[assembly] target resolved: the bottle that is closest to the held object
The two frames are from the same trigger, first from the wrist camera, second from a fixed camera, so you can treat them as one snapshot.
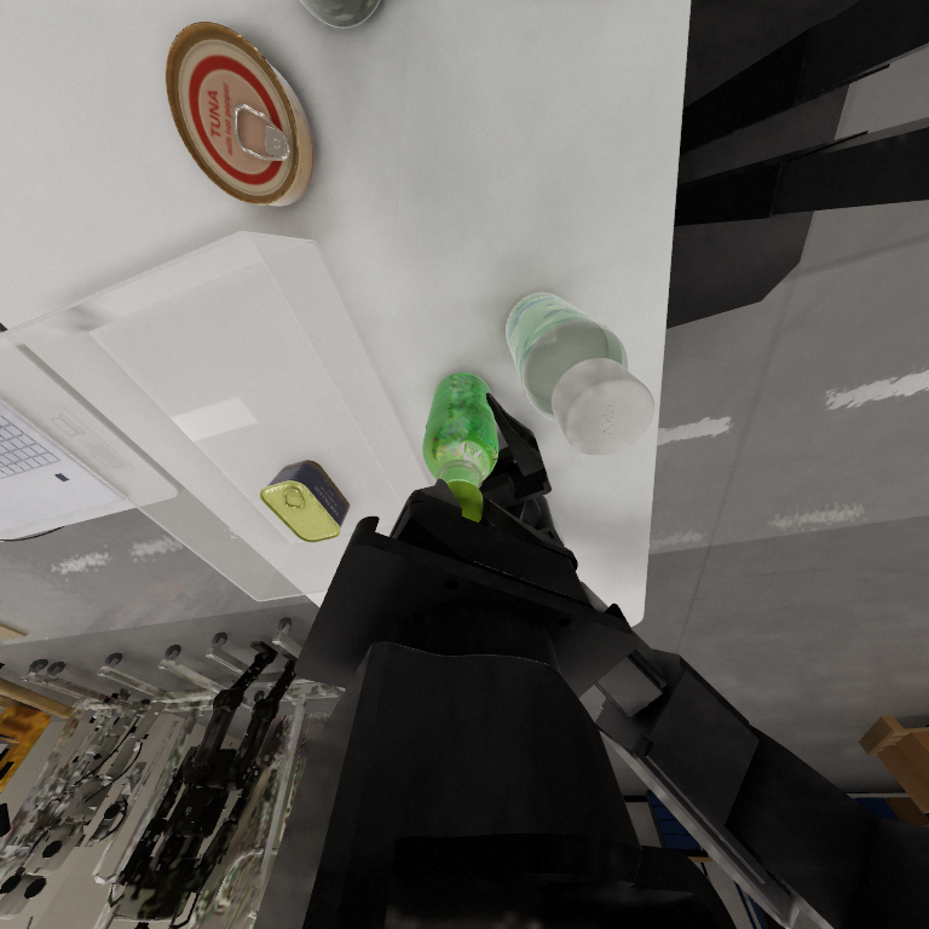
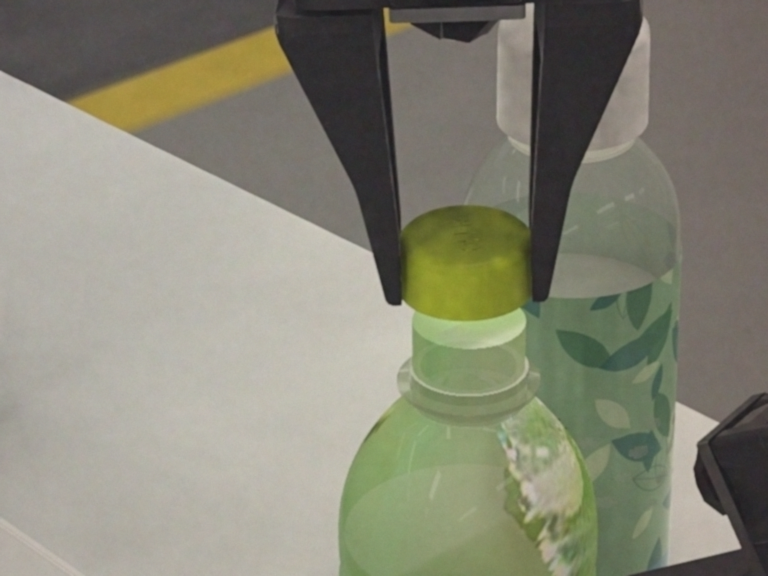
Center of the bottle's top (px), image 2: (468, 319)
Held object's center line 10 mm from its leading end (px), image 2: (465, 248)
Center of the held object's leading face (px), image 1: (459, 499)
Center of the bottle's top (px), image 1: (458, 493)
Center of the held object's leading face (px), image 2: (466, 287)
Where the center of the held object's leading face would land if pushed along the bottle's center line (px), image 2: (466, 315)
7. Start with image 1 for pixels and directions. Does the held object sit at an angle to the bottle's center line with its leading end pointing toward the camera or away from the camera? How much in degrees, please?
0°
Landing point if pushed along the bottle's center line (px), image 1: (459, 491)
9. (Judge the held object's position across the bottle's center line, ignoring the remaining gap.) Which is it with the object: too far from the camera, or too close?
Too close to the camera, 2 mm.
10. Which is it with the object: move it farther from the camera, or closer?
Move it farther from the camera, 2 mm.
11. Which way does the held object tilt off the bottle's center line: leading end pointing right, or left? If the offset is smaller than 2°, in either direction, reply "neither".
neither
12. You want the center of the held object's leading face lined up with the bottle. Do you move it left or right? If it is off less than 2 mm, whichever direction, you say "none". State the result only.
none
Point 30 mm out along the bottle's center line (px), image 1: (456, 528)
